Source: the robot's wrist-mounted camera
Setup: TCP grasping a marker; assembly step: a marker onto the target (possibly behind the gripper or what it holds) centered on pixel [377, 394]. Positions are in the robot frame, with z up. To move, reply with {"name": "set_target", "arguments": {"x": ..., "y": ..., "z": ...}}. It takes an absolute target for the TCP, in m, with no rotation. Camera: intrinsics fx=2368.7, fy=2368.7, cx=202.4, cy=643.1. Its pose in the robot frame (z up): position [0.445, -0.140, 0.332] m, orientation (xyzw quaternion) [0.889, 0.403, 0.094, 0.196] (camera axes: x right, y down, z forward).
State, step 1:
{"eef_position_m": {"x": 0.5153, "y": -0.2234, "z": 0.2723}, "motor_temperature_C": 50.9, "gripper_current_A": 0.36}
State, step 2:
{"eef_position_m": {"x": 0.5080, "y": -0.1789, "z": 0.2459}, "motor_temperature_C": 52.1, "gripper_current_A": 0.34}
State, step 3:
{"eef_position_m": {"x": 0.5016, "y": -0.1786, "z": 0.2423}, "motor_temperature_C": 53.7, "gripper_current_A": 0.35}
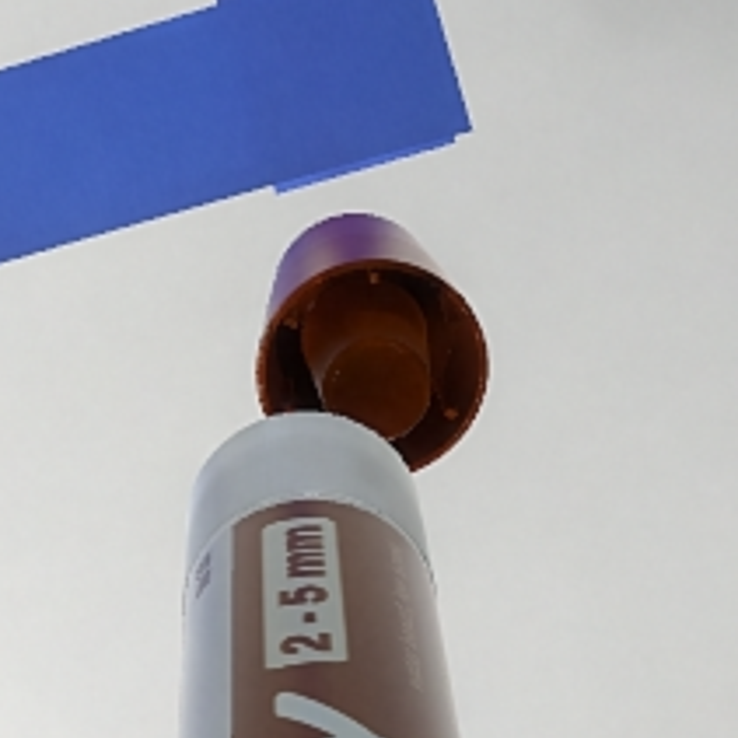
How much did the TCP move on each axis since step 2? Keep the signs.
{"x": -0.0064, "y": 0.0003, "z": -0.0036}
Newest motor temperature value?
53.7 C
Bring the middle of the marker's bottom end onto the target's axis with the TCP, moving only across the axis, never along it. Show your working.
Now at {"x": 0.5016, "y": -0.1786, "z": 0.2423}
Move by {"x": 0.0001, "y": 0.0084, "z": 0.0000}
x: 0.5016 + 0.0001 = 0.5017
y: -0.1786 + 0.0084 = -0.1702
z: 0.2423 + 0.0000 = 0.2423
Final answer: {"name": "set_target", "arguments": {"x": 0.5017, "y": -0.1702, "z": 0.2423}}
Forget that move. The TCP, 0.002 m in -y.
{"name": "set_target", "arguments": {"x": 0.5016, "y": -0.1806, "z": 0.2423}}
